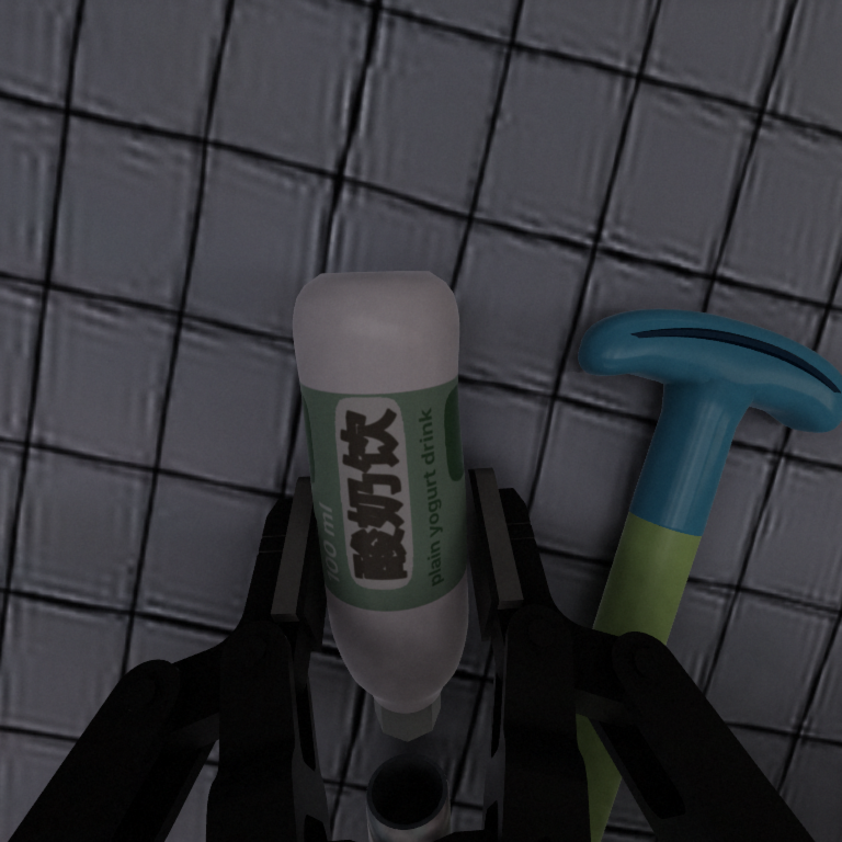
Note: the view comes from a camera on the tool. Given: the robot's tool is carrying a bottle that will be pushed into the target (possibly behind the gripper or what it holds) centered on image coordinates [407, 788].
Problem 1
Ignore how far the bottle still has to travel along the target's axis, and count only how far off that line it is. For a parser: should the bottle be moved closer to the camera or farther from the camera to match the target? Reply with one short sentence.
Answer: It should be moved closer to the camera.
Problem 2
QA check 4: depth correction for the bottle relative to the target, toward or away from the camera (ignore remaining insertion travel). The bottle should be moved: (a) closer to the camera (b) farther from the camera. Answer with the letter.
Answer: a
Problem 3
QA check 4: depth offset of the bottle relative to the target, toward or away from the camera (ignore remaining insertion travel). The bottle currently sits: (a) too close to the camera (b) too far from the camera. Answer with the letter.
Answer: b
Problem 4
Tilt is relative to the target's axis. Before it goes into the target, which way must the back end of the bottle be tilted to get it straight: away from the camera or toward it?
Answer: The back end must be tilted 12° away from the camera.
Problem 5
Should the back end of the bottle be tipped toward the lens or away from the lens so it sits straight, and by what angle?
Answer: Away from the lens, 12°
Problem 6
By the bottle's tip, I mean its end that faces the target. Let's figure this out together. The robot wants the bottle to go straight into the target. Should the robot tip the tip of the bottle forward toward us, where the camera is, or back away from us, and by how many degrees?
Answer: Forward toward us, 12 degrees.
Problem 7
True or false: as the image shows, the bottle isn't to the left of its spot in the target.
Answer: True
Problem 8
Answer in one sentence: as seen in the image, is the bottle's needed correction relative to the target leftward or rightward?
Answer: Its needed correction is leftward.
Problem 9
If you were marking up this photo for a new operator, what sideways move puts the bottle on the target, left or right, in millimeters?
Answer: Left, 2.2 mm
